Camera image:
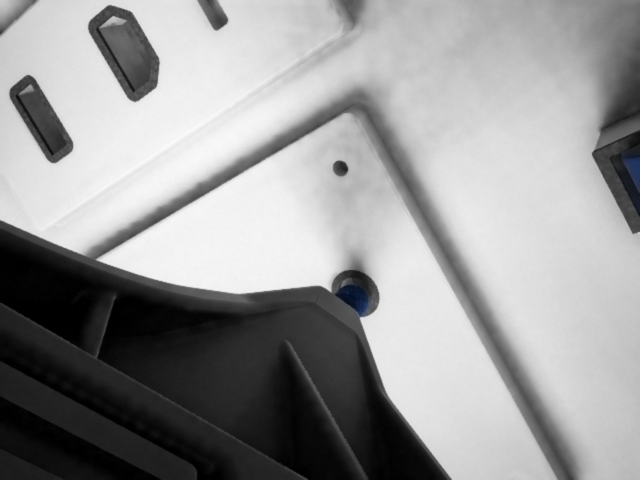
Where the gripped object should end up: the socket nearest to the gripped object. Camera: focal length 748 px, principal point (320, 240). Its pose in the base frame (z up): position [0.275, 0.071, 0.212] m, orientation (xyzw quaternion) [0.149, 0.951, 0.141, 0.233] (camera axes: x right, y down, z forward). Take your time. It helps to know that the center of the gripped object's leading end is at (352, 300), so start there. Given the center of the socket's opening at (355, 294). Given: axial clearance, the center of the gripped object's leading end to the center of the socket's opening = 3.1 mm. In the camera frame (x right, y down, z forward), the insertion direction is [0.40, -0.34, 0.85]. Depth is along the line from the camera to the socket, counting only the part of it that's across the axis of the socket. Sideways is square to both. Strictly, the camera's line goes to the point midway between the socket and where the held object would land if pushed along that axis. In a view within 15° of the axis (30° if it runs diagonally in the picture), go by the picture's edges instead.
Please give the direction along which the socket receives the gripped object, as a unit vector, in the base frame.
[0.00, 0.00, -1.00]
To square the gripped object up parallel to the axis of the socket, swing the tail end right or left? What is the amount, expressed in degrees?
left, 1°
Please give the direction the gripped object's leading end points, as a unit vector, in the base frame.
[0.12, 0.06, -0.99]
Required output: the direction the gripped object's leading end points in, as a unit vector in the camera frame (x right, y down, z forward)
[0.32, -0.25, 0.92]
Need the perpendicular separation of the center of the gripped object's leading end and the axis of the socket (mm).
1 mm
